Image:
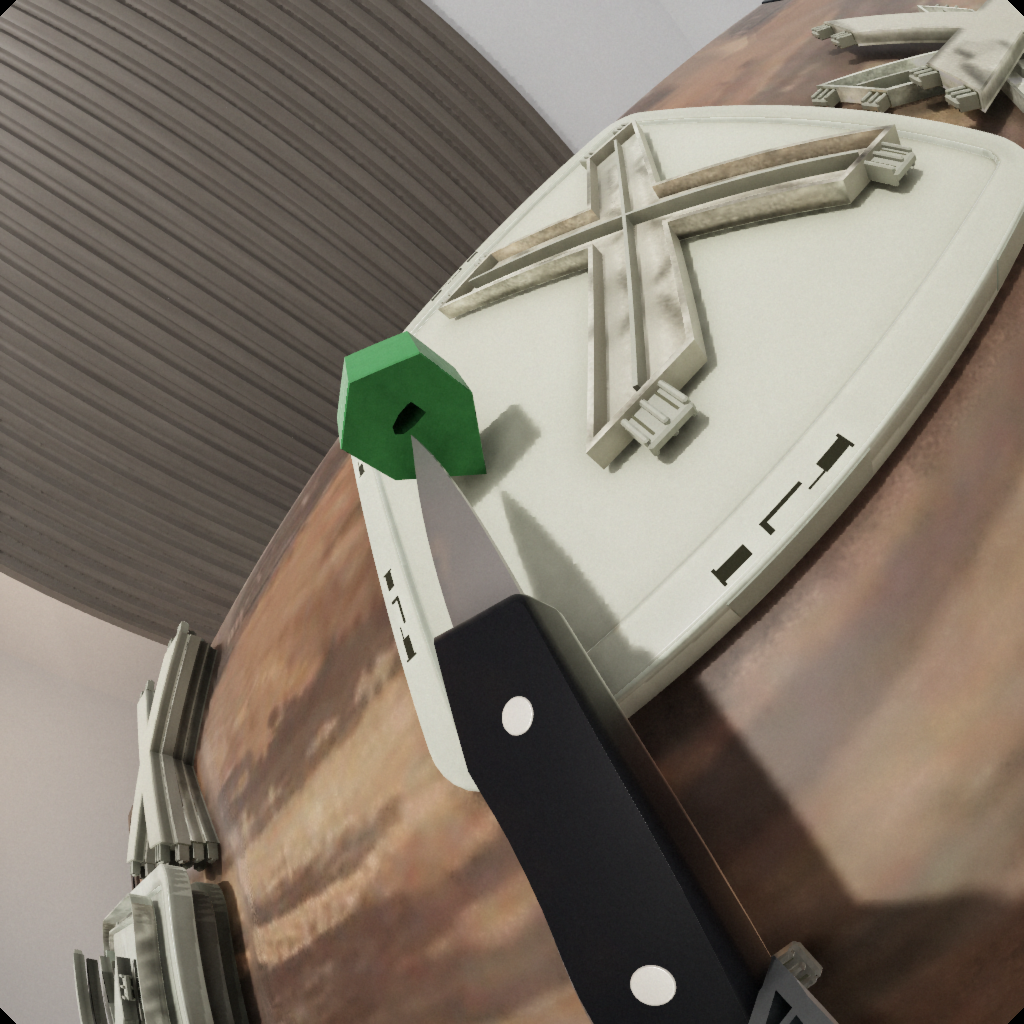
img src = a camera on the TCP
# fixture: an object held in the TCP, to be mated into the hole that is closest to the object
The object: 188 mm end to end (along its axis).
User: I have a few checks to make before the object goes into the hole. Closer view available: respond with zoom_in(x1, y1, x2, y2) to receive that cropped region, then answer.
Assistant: zoom_in(330, 370, 460, 500)
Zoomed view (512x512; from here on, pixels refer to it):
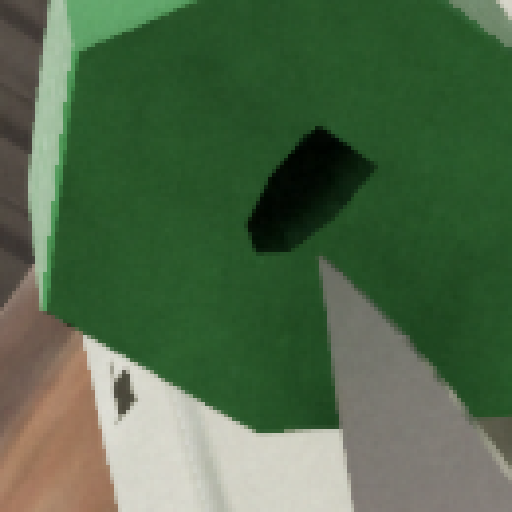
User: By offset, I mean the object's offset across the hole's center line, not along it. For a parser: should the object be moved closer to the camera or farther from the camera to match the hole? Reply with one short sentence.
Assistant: It should be moved closer to the camera.
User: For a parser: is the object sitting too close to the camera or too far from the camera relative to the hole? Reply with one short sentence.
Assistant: It is too far from the camera.
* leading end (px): [324, 259]
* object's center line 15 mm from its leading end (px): [365, 368]
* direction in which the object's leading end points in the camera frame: [-0.34, -0.59, 0.73]
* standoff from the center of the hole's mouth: 0.004 m
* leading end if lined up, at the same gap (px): [310, 224]
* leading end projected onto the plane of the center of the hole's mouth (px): [314, 233]
